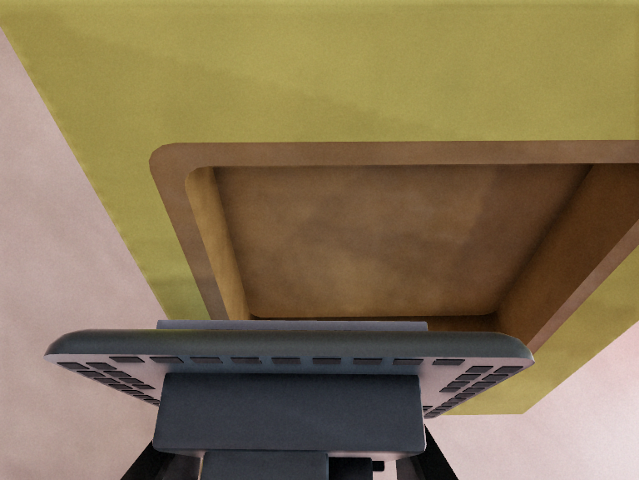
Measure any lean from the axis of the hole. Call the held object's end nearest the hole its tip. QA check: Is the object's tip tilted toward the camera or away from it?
The tip is tilted 9° toward the camera.
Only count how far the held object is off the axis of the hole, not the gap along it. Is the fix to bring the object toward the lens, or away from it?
Toward the lens, 13.8 mm.
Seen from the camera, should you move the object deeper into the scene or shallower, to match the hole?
Shallower
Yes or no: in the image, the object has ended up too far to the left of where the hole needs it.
Yes
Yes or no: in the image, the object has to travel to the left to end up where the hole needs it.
No
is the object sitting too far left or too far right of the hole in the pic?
too far left
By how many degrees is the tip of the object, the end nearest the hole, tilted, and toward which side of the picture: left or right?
2° to the right
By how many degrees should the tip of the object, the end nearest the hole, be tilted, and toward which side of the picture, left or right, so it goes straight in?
2° to the left
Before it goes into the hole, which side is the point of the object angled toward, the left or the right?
It's angled toward the right.
